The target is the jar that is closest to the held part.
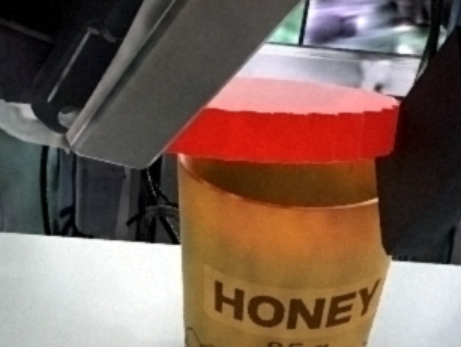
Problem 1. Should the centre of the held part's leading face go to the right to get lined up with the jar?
Yes

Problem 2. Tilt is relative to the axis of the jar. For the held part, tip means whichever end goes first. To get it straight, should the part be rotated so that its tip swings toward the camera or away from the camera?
Away from the camera

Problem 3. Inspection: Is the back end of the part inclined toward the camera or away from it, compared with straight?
The back end is inclined 15.0° away from the camera.

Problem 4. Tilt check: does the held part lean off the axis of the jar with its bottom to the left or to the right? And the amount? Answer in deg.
0.7° right

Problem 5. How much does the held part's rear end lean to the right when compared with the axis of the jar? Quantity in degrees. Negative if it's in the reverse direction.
-0.7

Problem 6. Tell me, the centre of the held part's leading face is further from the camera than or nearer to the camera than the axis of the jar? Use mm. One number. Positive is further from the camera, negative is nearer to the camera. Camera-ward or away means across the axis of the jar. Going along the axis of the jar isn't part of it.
-17.6

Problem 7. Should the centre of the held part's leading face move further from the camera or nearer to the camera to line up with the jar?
Further
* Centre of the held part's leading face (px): (245, 135)
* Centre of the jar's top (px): (294, 154)
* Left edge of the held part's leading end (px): (104, 125)
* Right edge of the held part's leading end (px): (396, 146)
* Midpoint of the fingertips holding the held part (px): (240, 197)
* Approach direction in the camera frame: [0.02, 0.86, 0.52]
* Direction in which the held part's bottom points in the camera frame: [-0.03, 0.96, 0.28]
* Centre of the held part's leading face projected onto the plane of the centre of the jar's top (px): (240, 190)
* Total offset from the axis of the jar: 19.7 mm
